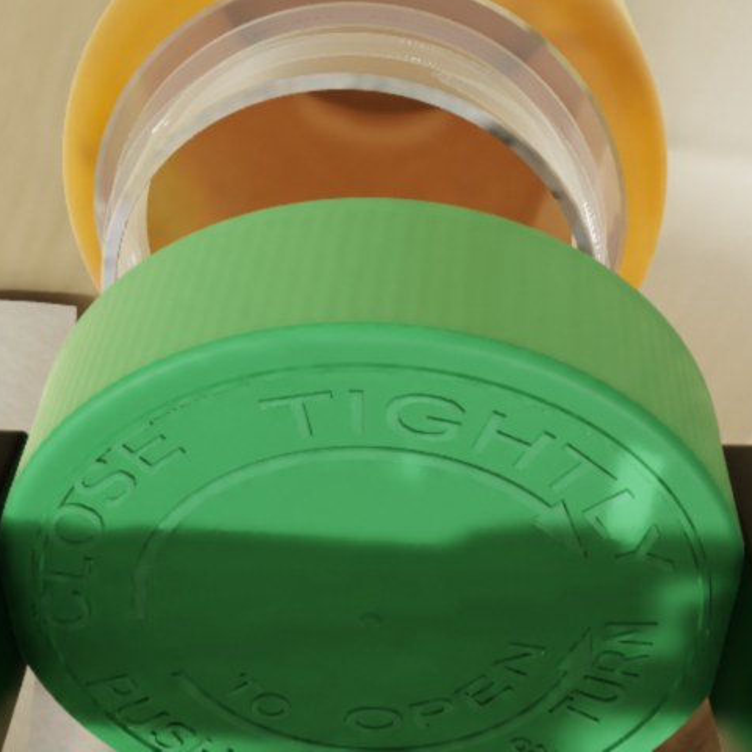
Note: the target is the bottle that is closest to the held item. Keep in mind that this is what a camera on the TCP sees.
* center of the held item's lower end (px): (377, 479)
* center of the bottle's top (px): (349, 309)
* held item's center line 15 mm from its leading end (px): (371, 593)
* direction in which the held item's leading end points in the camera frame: [0.03, -0.58, 0.81]
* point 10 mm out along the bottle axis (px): (343, 352)
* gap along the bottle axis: 30.0 mm
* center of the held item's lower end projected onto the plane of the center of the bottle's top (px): (389, 329)
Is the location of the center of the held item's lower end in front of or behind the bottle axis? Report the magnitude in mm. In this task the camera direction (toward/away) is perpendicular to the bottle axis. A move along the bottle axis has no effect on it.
behind, 2.4 mm
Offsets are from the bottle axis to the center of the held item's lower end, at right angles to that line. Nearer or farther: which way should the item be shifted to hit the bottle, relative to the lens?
Nearer
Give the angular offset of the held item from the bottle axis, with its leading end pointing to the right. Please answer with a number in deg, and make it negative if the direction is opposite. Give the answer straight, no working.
-1
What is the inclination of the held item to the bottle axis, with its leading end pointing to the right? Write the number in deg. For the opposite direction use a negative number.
-1
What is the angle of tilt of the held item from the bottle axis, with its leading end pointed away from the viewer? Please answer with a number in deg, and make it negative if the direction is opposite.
-8
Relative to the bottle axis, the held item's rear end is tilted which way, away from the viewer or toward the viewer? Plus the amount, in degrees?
away, 8 degrees
